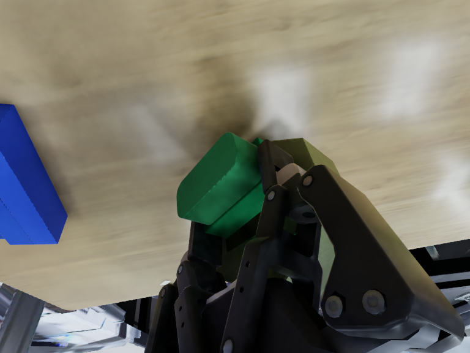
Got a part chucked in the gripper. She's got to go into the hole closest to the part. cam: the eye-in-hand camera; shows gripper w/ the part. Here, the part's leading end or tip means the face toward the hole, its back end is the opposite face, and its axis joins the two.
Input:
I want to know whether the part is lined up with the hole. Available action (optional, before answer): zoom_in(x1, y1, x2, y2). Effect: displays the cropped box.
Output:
zoom_in(180, 90, 370, 280)
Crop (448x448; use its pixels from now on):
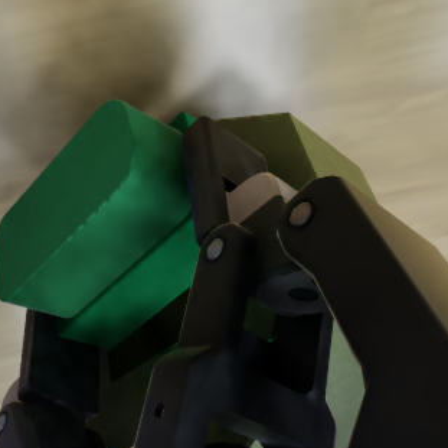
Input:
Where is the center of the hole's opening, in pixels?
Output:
(180, 282)
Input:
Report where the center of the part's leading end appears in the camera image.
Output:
(169, 247)
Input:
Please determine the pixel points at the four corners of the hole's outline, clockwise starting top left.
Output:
(101, 289), (253, 173), (287, 271), (110, 384)
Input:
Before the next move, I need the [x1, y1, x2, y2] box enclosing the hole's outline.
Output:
[101, 173, 287, 384]
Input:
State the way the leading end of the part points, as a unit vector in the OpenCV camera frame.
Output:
[0.76, 0.31, 0.56]
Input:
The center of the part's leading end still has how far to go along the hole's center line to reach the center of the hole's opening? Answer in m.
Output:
0.0055 m
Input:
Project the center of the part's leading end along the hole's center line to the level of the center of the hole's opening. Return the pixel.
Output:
(182, 254)
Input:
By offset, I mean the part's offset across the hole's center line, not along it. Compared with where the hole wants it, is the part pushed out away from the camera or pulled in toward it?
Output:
Pushed out
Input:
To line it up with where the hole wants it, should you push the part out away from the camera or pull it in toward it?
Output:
Pull in
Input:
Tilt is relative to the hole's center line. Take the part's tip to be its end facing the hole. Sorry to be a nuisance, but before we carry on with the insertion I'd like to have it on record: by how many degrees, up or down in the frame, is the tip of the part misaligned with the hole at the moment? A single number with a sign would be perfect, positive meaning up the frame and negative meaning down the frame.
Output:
+4.3°
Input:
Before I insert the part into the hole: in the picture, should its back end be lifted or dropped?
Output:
Lifted
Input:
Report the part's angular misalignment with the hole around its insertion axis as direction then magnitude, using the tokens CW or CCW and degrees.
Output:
CCW 2.1
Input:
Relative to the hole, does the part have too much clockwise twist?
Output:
No.
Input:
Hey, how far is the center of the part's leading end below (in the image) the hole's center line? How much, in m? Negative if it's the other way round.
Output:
-0.0074
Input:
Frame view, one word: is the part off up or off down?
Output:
up
